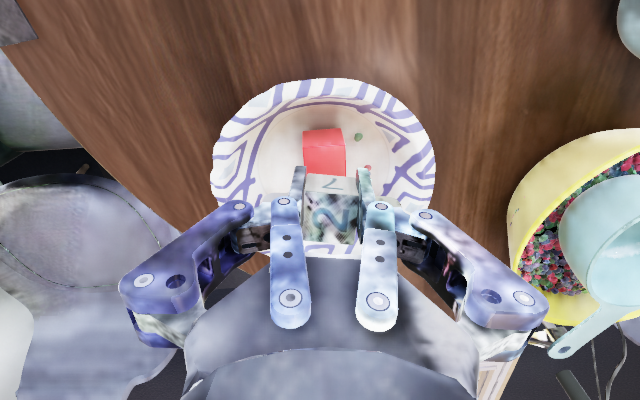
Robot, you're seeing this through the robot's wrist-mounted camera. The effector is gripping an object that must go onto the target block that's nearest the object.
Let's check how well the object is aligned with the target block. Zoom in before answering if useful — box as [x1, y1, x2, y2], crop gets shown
[250, 80, 450, 280]
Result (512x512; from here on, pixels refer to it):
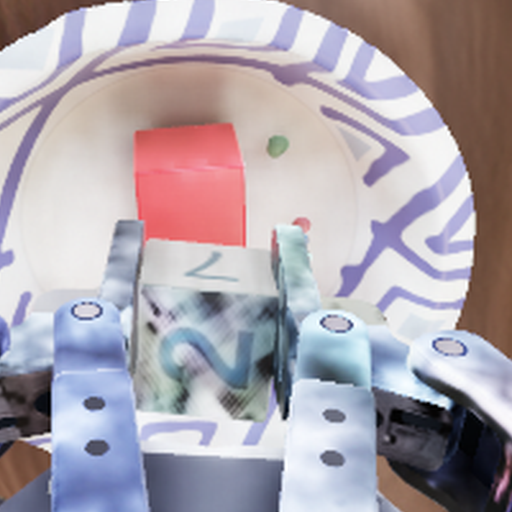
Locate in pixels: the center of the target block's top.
(195, 270)
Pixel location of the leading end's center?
(204, 301)
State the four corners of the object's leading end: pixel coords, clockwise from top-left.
(146, 236), (274, 248), (258, 362), (138, 351)
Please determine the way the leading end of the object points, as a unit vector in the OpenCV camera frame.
[0.03, -0.39, 0.92]
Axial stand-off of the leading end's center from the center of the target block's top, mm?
23.1 mm
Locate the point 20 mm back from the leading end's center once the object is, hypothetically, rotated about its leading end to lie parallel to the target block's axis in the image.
(211, 351)
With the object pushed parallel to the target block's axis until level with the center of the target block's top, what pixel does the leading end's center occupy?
(197, 253)
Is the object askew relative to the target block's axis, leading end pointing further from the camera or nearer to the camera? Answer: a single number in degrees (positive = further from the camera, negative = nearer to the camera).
11.1
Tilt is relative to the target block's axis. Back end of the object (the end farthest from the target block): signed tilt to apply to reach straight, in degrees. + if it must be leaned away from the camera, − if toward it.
11.1°
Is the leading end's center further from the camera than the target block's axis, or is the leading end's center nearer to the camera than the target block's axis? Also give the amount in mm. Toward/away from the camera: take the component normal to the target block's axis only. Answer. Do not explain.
4.9 mm nearer
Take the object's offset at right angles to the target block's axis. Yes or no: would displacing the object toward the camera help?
No
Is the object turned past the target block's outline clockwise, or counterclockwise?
clockwise
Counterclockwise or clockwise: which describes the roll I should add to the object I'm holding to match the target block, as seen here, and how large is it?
Counterclockwise, 8.5°.
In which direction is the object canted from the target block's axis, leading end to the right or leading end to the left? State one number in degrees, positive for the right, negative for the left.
3.4
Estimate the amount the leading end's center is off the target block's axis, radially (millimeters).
5.1
